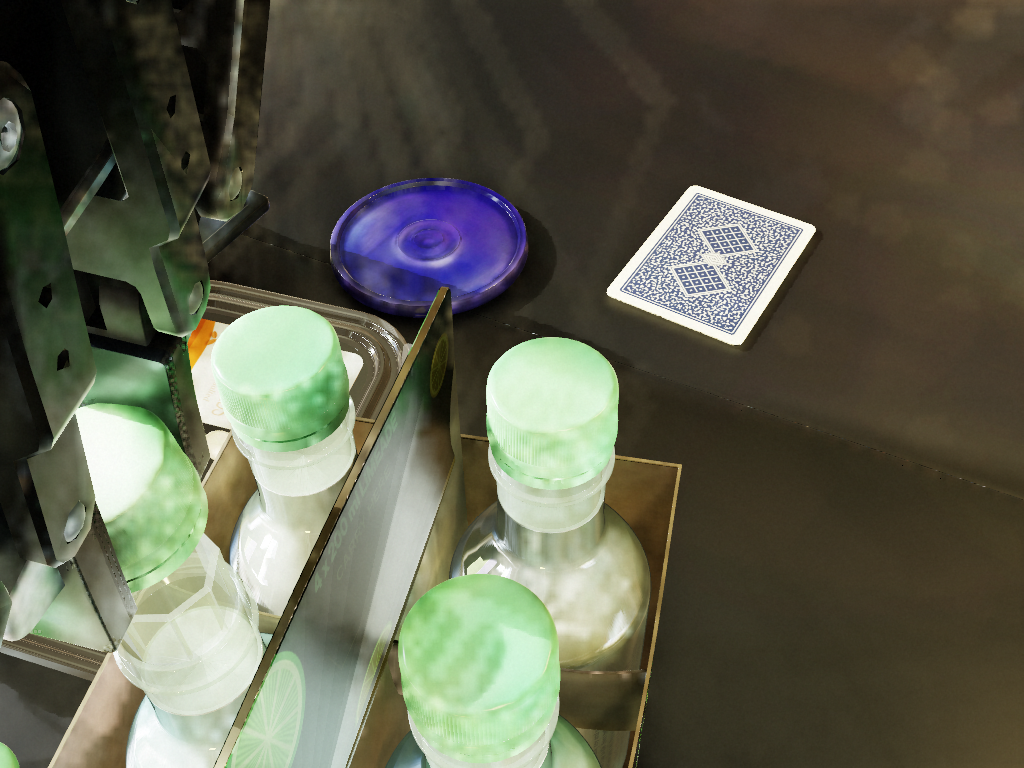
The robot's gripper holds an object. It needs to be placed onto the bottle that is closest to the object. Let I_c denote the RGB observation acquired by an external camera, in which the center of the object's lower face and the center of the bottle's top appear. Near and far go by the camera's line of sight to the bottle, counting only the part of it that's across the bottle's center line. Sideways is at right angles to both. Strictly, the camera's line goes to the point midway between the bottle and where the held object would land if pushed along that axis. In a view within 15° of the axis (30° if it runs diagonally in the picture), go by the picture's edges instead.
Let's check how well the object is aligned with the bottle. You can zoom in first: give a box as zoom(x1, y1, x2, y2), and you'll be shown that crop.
zoom(0, 390, 270, 660)
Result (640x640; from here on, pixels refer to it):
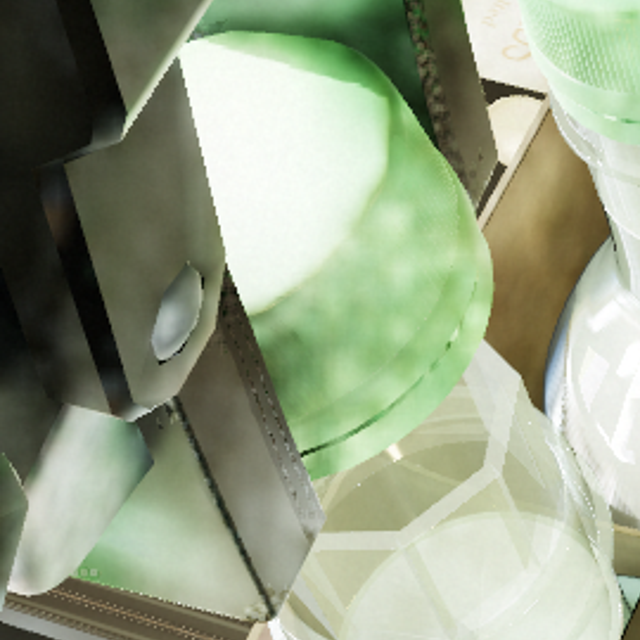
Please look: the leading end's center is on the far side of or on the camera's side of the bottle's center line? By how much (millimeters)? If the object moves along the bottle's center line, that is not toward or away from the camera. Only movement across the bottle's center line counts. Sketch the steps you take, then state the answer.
Leading end at x=314, y=324, bottle at x=375, y=428
Gap along the axis ≈ 10.4 mm
Pushed straight on, it lands at x=356, y=407
Its miss has a component of 27.8 px away from the camera
Scale that way ≈ 11.21 px/mm
Offset = 27.8 / 11.21 = 2.5 mm
Final answer: far side, 2.5 mm
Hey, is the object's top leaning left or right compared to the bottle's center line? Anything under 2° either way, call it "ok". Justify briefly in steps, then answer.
Leading end at x=314, y=324
10 mm back along its center line: x=254, y=244
If it were straight, that would be at x=270, y=237
The difference has a component of 17.6 px left
At about 16.42 px/mm, that's 17.6 / 16.42 = 1.1 mm
Its top leans asin(1.1 / 10) = 6° that way, so its leading end points right
Final answer: left
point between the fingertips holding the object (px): x=253, y=347
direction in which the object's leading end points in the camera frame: [0.12, 0.63, 0.77]
